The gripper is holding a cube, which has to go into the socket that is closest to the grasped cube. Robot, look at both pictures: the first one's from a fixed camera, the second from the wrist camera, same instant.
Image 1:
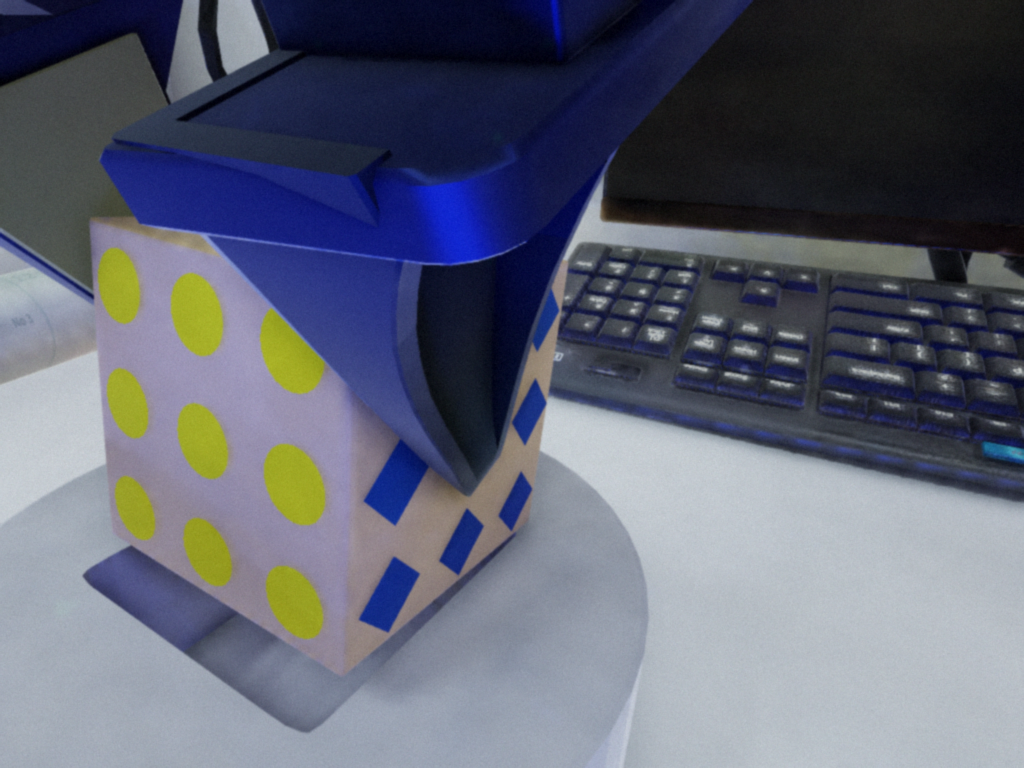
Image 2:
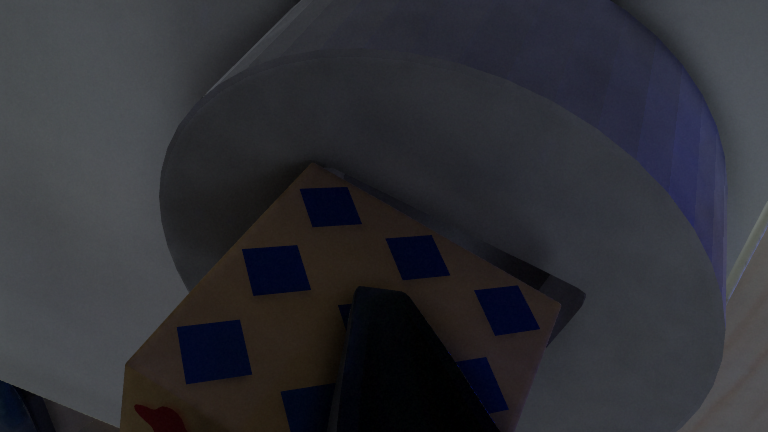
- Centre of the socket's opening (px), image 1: [316, 549]
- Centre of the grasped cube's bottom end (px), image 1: [338, 530]
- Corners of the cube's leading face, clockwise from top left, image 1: [110, 538], [337, 443], [529, 524], [340, 687]
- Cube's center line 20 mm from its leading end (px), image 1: [342, 439]
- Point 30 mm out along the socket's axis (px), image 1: [305, 414]
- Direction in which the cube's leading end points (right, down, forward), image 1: [-0.12, 0.94, 0.33]
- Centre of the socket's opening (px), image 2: [409, 309]
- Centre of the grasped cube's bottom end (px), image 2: [395, 309]
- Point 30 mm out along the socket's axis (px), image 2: [362, 417]
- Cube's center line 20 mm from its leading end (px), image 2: [354, 374]
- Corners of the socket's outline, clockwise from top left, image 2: [319, 161], [592, 293], [479, 425], [271, 321]
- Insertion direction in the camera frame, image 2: [0.34, -0.63, 0.70]
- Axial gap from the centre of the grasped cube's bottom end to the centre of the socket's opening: 4.1 mm
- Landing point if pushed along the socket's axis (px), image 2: [401, 296]
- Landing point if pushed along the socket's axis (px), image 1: [339, 547]
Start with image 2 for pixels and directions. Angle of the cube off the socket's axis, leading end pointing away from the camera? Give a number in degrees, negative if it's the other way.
1
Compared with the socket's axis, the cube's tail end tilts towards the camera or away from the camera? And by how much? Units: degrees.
1° towards
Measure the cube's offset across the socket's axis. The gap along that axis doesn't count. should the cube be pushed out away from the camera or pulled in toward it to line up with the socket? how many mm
pushed out away from the camera, 3.2 mm
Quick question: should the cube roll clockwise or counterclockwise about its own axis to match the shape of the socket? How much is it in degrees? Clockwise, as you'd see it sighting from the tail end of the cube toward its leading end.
1° clockwise
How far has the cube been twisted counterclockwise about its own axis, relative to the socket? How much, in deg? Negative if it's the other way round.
1
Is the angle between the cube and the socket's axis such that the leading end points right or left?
Right
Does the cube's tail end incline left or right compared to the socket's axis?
Left
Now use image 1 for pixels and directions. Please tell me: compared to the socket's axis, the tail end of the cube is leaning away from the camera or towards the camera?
Away
